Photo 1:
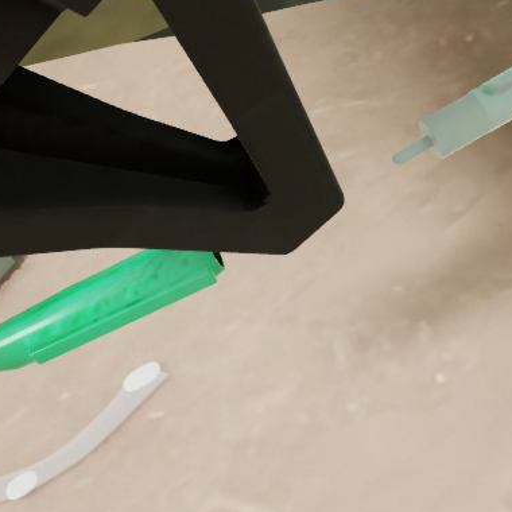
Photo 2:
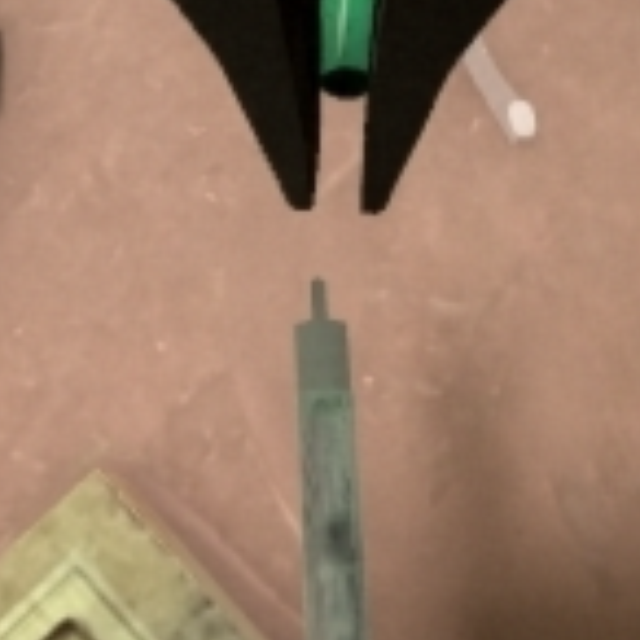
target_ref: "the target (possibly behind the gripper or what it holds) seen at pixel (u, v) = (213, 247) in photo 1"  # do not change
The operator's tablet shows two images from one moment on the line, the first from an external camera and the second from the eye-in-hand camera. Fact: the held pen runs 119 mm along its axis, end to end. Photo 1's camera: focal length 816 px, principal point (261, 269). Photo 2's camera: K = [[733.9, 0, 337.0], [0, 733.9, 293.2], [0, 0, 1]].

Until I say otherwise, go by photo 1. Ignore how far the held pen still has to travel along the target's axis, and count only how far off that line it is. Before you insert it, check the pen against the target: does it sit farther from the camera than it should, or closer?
Closer

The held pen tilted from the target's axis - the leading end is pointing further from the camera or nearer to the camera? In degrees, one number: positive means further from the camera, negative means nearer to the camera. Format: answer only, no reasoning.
-5

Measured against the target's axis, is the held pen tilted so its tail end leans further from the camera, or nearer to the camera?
further

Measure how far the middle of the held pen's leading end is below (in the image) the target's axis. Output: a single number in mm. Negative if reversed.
0.2

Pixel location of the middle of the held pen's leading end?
(393, 162)

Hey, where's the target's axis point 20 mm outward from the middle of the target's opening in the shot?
(317, 197)

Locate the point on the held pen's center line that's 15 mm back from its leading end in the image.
(471, 116)

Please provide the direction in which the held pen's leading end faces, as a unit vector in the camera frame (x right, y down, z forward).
[-0.87, 0.50, 0.02]

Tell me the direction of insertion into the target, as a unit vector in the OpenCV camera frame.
[-0.90, 0.43, 0.11]

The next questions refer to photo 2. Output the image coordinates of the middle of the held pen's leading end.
(317, 278)

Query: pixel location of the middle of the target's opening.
(345, 83)

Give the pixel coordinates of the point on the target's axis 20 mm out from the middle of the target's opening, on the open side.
(338, 196)

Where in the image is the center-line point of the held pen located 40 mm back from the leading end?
(334, 586)

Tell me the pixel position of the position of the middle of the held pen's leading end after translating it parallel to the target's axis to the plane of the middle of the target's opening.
(332, 76)

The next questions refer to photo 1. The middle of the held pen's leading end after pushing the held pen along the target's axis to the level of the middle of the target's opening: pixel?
(212, 249)

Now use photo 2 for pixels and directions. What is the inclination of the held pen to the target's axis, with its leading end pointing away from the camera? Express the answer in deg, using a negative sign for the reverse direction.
0
